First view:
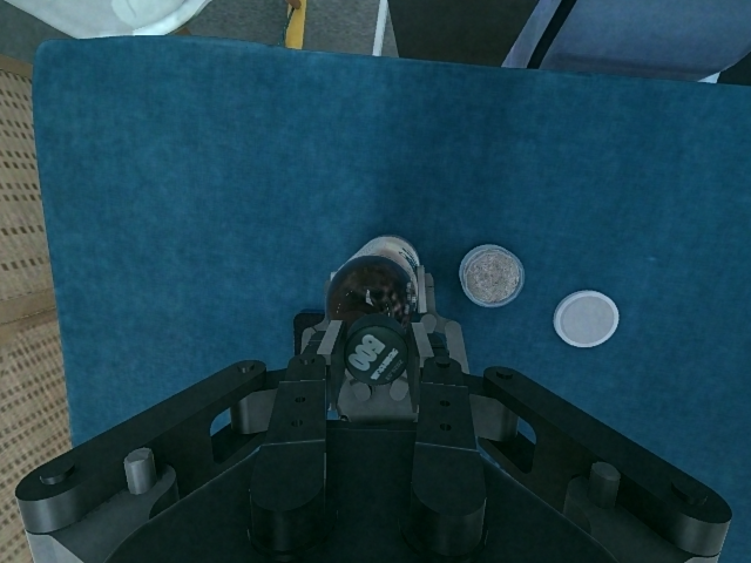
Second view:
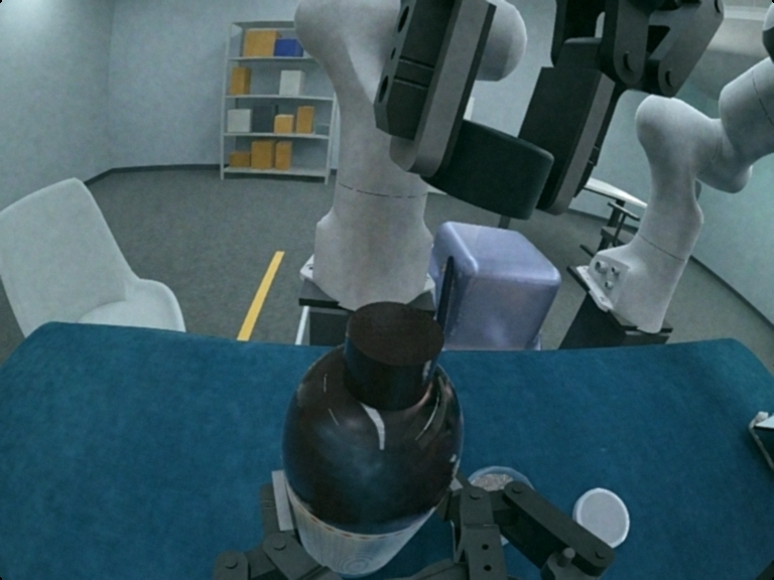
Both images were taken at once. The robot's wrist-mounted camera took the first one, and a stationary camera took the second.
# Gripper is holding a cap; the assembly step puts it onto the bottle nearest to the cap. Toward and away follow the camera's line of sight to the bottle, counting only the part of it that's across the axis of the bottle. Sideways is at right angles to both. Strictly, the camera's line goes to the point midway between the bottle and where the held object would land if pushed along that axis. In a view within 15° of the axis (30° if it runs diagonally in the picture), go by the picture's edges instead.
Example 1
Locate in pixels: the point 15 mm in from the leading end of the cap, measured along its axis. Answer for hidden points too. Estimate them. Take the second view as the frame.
[496, 135]

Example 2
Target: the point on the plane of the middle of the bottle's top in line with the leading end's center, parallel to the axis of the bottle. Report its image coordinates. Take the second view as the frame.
[444, 307]

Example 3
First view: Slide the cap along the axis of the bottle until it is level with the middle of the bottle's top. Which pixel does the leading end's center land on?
[384, 317]

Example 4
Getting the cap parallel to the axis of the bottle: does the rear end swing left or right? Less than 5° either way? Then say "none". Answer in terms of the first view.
Left

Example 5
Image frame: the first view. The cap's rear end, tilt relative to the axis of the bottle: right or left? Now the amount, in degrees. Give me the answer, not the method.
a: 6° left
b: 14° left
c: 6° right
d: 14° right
c

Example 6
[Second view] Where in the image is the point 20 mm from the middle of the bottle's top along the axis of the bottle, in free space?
[411, 256]

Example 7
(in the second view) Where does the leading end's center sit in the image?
[475, 194]

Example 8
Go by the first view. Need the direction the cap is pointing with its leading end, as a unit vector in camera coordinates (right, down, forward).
[0.02, -0.25, 0.97]

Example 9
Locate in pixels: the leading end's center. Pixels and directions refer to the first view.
[376, 341]

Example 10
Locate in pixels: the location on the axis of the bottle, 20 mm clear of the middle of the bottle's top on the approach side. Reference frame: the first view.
[348, 345]

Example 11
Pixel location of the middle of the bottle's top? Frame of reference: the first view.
[356, 330]

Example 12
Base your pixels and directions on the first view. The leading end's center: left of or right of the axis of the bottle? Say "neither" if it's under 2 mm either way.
Right

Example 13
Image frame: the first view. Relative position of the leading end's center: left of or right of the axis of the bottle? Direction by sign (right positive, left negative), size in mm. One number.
11.8

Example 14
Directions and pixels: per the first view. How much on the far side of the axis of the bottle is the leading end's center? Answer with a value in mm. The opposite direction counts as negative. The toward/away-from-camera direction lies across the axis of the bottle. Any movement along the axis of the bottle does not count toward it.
-14.0

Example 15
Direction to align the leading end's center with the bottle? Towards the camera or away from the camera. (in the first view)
Away

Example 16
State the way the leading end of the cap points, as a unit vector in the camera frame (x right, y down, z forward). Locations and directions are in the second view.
[-0.26, 0.83, 0.50]

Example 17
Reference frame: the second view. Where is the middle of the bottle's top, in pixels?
[396, 329]

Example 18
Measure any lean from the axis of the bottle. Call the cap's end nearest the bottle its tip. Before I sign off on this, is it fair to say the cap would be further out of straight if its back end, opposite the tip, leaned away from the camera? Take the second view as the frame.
Yes

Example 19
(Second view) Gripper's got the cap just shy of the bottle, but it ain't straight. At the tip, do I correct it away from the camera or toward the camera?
Away
